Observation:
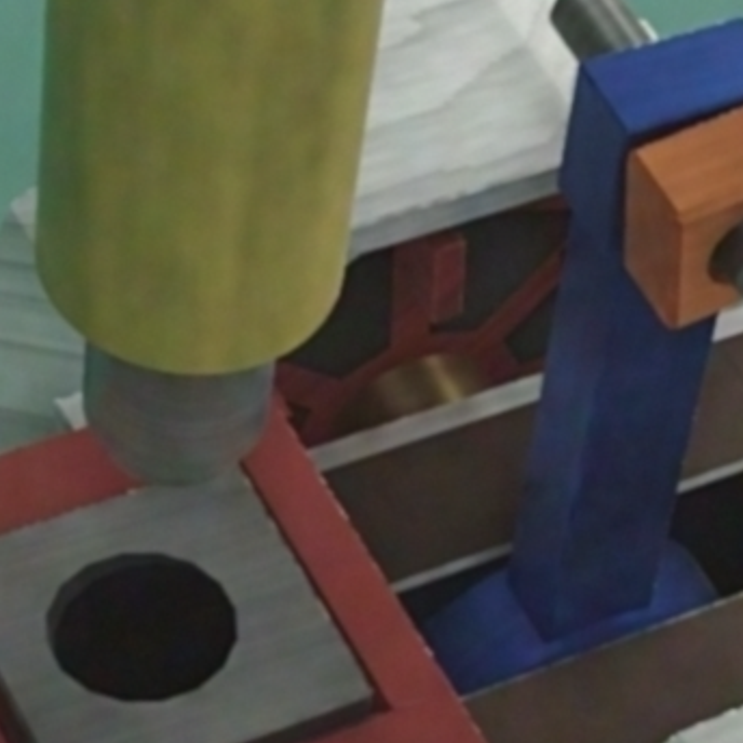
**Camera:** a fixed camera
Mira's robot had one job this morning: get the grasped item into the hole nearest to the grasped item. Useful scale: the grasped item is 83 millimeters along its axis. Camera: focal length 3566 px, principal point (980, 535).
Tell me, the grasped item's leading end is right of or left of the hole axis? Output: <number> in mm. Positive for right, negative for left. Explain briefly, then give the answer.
Lower end at (173, 426), hole at (142, 626)
Gap along the axis ≈ 15.0 mm
Pushed straight in, it lands at (167, 542)
Its miss has a component of 21.5 px right
Scale that way ≈ 12.85 px/mm
Offset = 21.5 / 12.85 = 1.7 mm
Answer: +1.7
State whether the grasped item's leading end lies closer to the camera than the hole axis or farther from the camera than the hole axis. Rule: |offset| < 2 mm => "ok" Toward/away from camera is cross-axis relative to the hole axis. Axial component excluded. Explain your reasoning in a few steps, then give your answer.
Lower end at (173, 426), hole at (142, 626)
Gap along the axis ≈ 15.0 mm
Pushed straight in, it lands at (167, 542)
Its miss has a component of 84.6 px farther from the camera
Scale that way ≈ 10.09 px/mm
Offset = 84.6 / 10.09 = 8.4 mm
Answer: farther
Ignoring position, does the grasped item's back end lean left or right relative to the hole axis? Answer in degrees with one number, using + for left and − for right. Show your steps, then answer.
Lower end at (173, 426)
30 mm back along its center line: (198, 176)
If it were straight, that would be at (186, 161)
The difference has a component of 12.5 px right
At about 14.48 px/mm, that's 12.5 / 14.48 = 0.9 mm
Its back end leans asin(0.9 / 30) = 2° that way, so its lower end points left
Answer: -2
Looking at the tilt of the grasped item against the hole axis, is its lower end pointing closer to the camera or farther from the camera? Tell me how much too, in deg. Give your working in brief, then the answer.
If it were straight, the grasped item would be seen about 39° from end-on
It's seen about 36° from end-on
Its back end leans 39 - 36 = 3° closer to the camera, so its lower end points farther from the camera
Answer: 3 degrees farther
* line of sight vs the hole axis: 36 degrees
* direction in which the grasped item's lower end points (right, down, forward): [-0.24, 0.57, 0.79]
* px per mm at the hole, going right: 13.0
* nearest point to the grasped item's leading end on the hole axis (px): (147, 511)
